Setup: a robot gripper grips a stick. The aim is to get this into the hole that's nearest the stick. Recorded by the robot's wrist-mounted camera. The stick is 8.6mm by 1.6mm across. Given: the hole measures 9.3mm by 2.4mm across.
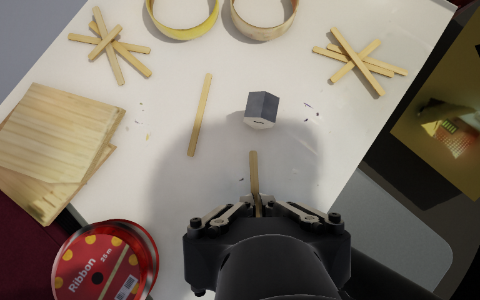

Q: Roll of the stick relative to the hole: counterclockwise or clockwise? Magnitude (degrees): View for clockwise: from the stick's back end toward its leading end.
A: Unclear from this view: probably between 30° clockwise and 29° counterclockwise. A closer look or another angle would help.

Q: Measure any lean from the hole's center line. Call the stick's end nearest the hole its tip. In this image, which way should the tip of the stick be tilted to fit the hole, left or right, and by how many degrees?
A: Right, 13 degrees

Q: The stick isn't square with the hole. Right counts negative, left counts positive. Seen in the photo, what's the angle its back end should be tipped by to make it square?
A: 13°

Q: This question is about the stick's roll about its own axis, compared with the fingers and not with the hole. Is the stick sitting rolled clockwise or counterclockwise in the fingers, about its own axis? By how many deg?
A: Unclear from this view: probably between 37° clockwise and 23° counterclockwise. I'd look again from closer, or from another side.

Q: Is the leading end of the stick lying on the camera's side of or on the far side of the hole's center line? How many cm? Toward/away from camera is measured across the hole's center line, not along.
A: Can't tell exactly from this view: probably between 1.20 cm to the camera's side and 0.60 cm to the far side. I'd look again from closer, or from another side.

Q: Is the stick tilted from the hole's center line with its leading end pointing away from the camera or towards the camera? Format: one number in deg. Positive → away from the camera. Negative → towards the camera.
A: 1
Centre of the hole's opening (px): [258, 122]
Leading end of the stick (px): [252, 150]
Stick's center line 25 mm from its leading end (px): [254, 173]
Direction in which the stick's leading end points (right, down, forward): [-0.04, -0.99, 0.17]
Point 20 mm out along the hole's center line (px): [255, 139]
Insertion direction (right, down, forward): [0.20, -0.97, 0.14]
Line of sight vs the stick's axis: 81°
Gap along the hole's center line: 3.32 cm
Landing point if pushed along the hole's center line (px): [258, 121]
